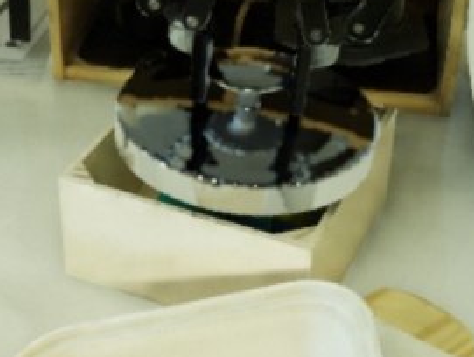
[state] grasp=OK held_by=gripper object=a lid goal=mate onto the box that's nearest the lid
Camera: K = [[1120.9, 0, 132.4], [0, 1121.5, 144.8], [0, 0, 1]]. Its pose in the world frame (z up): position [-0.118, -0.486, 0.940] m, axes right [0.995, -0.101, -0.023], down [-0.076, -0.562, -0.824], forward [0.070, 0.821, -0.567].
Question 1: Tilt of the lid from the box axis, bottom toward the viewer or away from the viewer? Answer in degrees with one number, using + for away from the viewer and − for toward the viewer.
-1
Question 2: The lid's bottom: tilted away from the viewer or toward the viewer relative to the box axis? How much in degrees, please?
toward, 1°
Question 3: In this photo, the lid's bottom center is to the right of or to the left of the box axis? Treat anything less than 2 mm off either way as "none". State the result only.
right
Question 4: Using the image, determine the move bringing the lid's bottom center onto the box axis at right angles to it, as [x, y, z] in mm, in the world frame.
[-2.1, 13.0, 0.0]
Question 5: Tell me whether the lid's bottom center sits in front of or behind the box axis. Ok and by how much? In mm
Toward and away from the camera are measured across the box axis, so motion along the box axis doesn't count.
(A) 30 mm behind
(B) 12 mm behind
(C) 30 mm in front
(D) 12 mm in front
D
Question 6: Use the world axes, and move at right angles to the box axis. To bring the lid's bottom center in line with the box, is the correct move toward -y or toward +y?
+y
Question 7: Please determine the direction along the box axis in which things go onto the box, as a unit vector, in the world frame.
[0.00, 0.00, -1.00]
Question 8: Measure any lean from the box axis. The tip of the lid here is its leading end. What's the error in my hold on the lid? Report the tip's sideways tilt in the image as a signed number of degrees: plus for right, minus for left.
-3°
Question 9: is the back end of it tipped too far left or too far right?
right
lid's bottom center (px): [243, 137]
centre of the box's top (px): [234, 141]
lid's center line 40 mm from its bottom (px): [251, 67]
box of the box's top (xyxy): [57, 55, 397, 252]
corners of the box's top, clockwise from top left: [172, 55], [397, 107], [314, 252], [57, 177]
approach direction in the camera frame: [0.02, 0.82, 0.57]
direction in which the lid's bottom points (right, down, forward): [-0.04, 0.83, 0.55]
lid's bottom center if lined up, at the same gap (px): [234, 123]
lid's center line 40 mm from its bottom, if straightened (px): [246, 67]
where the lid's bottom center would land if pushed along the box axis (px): [243, 155]
